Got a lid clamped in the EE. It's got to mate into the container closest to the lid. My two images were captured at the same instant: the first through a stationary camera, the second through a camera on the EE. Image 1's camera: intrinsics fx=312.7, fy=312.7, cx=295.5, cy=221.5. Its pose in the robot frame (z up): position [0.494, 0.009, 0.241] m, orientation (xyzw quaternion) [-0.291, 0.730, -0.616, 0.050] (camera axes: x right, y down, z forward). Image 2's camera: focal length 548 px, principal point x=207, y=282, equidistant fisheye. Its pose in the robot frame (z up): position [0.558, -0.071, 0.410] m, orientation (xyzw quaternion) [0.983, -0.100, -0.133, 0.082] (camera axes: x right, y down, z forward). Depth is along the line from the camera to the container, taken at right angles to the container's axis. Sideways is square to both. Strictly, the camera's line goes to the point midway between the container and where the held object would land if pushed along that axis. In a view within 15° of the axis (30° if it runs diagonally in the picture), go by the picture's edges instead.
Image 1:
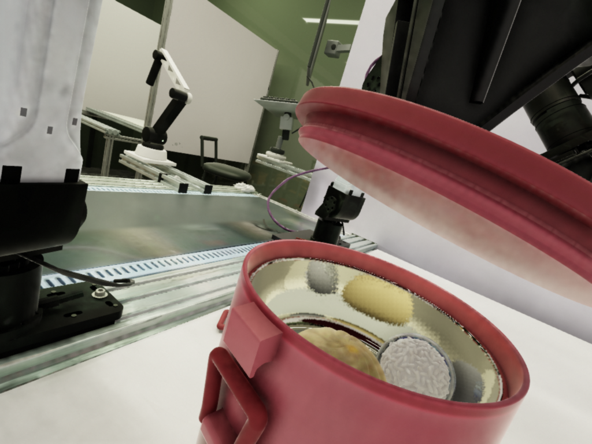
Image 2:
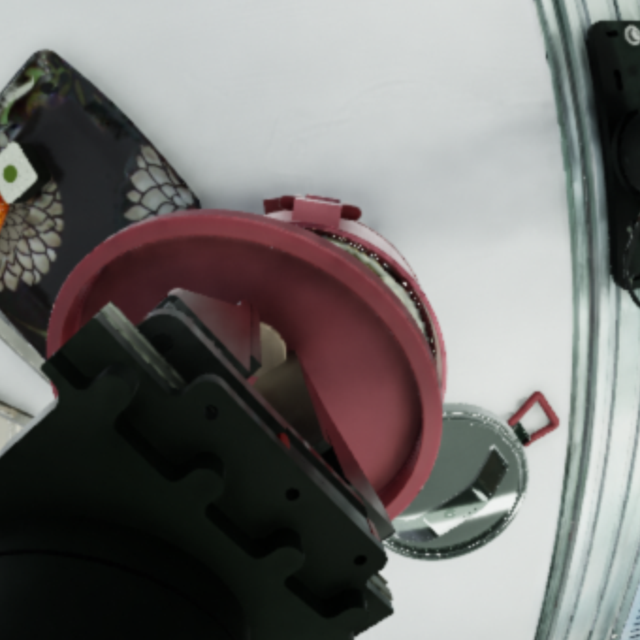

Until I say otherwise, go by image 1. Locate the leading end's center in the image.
x=426, y=217
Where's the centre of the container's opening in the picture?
x=375, y=293
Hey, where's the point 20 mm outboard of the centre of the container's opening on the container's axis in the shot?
x=388, y=259
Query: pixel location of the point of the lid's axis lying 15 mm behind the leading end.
x=445, y=187
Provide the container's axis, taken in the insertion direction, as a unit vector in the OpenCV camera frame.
[-0.29, 0.93, 0.24]
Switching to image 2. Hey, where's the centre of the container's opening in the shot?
x=288, y=381
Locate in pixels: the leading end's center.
x=238, y=394
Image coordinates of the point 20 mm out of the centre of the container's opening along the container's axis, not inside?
x=283, y=398
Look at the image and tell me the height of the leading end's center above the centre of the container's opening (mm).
48.9 mm
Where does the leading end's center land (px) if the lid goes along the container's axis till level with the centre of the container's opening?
x=259, y=353
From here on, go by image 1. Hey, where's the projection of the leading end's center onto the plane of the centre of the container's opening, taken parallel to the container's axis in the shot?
x=387, y=312
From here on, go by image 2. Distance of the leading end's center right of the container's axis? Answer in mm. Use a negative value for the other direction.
-17.1
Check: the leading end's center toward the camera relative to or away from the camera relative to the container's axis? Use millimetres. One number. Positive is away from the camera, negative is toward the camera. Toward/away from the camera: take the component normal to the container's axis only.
-7.5
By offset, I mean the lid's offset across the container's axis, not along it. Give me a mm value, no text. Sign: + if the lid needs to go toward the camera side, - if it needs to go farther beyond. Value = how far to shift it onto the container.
-7.5
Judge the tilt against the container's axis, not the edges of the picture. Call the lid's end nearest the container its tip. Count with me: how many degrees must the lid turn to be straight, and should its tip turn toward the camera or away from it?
15 degrees, away from the camera.
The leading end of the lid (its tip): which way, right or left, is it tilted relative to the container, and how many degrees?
Right, 2°
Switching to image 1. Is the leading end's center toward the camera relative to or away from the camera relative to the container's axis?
toward
